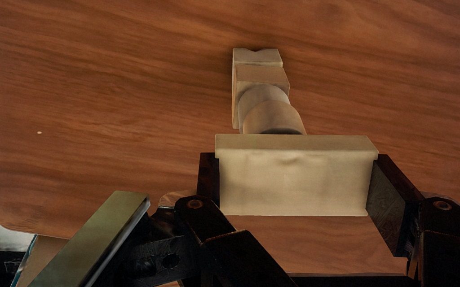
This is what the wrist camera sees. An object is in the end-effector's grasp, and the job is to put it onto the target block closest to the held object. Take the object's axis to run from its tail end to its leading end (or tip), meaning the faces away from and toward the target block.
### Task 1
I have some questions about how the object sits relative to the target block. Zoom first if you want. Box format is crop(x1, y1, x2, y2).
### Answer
crop(180, 40, 410, 270)
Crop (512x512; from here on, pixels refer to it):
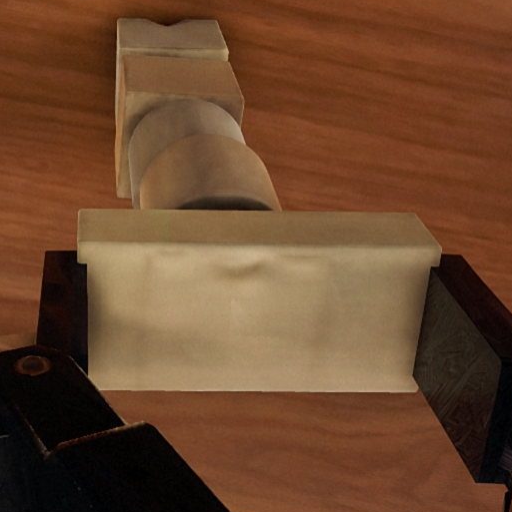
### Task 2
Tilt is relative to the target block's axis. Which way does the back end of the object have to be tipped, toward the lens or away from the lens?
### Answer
Away from the lens
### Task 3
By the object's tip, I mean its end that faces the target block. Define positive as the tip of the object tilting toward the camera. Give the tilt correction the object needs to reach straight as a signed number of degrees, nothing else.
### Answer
4
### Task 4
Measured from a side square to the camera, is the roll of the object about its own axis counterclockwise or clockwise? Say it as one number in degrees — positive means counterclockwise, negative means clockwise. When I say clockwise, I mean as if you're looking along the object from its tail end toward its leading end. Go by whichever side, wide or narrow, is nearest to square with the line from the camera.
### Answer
-20
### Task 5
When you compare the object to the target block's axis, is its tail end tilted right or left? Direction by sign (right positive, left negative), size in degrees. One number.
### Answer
+1
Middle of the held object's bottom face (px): [241, 280]
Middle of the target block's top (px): [220, 261]
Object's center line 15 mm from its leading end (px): [254, 320]
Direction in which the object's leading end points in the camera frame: [-0.02, -0.40, 0.92]
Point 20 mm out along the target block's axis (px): [233, 319]
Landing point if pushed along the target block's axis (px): [235, 258]
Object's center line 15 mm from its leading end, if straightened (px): [253, 326]
